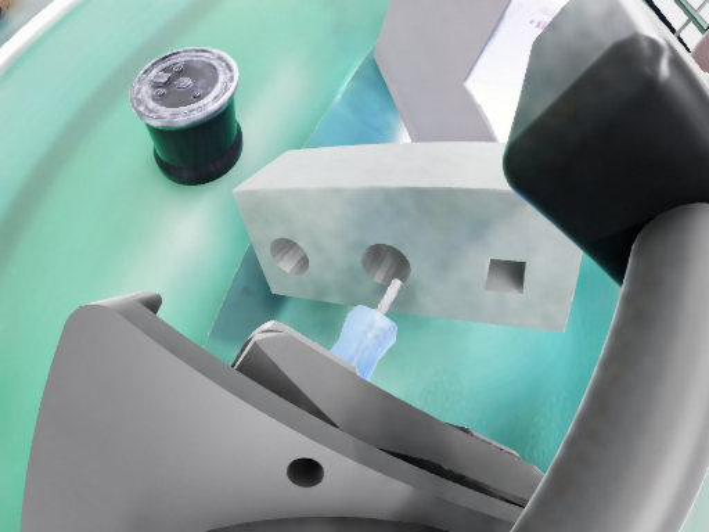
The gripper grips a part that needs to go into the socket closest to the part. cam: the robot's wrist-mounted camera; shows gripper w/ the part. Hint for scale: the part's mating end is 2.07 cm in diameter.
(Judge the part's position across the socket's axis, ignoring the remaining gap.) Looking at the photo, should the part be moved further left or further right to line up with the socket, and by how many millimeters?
Further left, 7.2 mm
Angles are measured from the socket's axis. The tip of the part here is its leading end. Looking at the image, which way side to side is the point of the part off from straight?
Right
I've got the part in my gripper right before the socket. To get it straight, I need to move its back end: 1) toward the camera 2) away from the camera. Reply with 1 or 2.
1
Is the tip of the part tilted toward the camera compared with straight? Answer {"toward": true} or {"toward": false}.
{"toward": true}
